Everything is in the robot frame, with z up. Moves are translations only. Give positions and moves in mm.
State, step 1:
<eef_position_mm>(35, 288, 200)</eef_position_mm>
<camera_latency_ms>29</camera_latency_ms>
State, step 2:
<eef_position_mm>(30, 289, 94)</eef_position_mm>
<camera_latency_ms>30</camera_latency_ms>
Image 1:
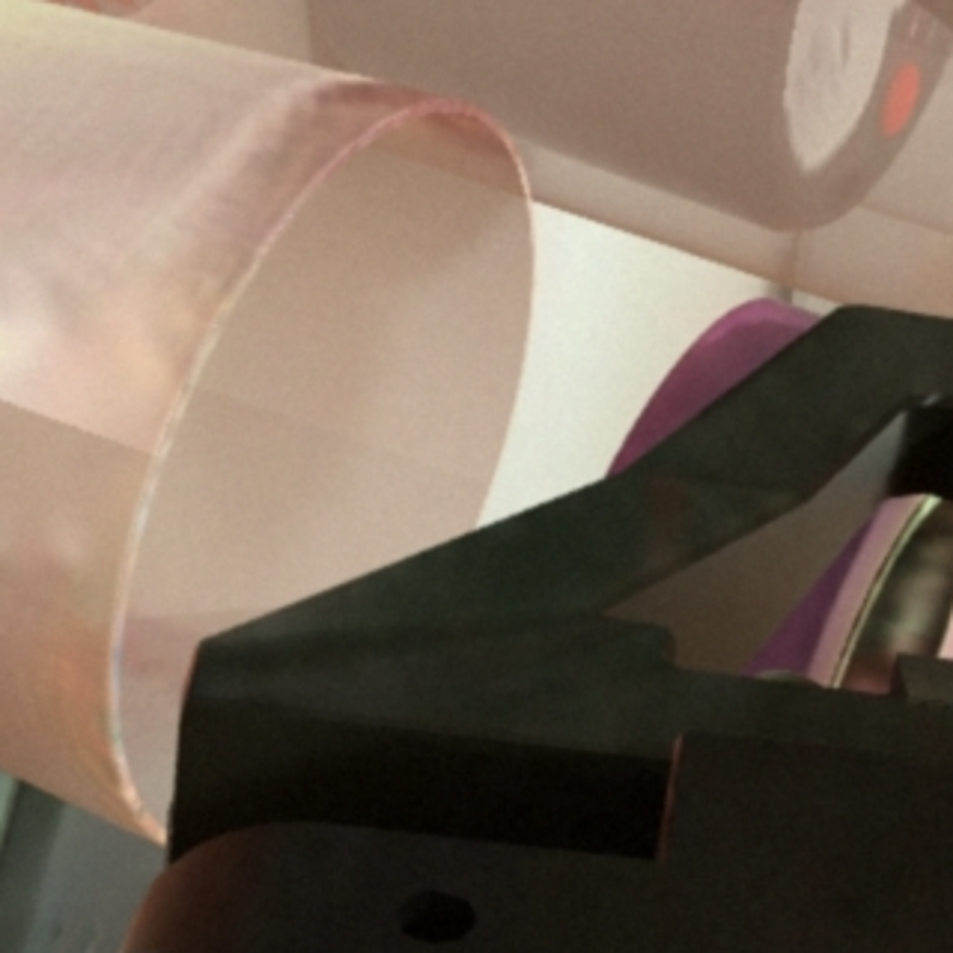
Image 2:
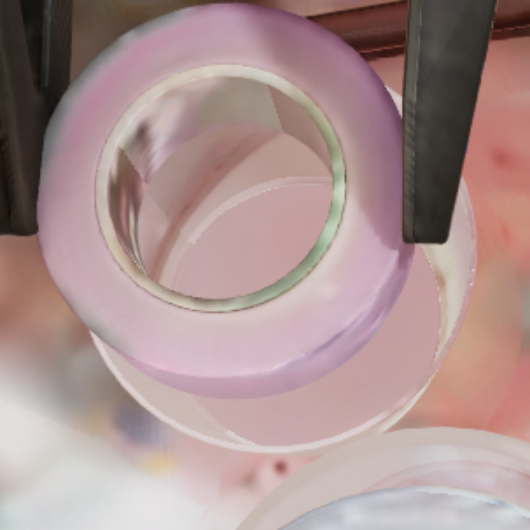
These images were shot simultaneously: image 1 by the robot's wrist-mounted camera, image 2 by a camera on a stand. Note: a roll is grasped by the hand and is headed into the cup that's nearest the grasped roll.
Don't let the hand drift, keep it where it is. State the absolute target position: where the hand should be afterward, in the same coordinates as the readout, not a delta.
(30, 289, 94)

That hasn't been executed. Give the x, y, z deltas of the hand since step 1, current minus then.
(-5, 1, -106)

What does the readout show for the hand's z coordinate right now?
94 mm
